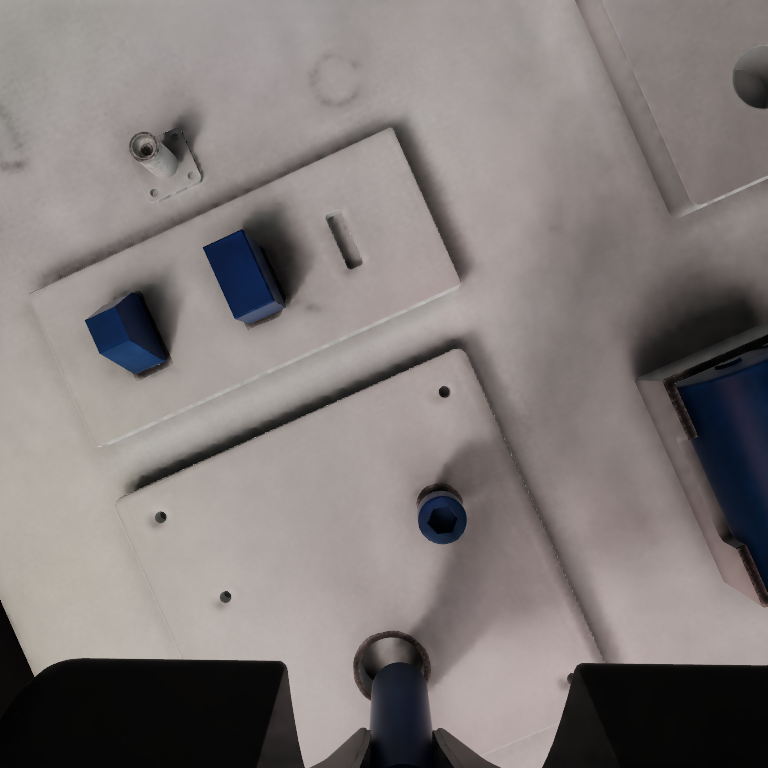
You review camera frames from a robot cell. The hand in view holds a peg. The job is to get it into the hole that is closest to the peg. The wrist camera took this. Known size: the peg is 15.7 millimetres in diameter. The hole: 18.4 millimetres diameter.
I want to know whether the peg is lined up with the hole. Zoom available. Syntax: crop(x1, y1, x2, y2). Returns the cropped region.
crop(290, 568, 490, 768)
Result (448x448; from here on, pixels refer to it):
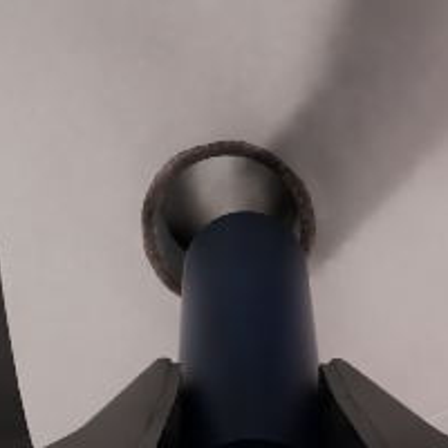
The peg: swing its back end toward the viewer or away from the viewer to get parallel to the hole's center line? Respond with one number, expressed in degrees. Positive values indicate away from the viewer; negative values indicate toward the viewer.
1
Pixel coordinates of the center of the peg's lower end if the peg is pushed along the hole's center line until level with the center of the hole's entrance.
(245, 254)
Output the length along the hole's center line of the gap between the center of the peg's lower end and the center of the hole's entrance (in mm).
4.5
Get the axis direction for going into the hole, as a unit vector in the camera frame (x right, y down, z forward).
[0.02, -0.01, 1.00]
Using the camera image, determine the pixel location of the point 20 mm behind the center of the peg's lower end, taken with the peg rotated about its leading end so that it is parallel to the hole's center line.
(245, 361)
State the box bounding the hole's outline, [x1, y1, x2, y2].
[157, 156, 300, 298]
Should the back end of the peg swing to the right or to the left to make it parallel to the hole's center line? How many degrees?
1° left
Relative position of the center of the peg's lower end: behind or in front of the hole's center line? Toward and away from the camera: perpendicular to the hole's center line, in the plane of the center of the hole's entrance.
Behind
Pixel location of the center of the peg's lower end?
(245, 272)
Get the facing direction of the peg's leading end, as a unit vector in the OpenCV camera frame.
[0.01, 0.01, 1.00]
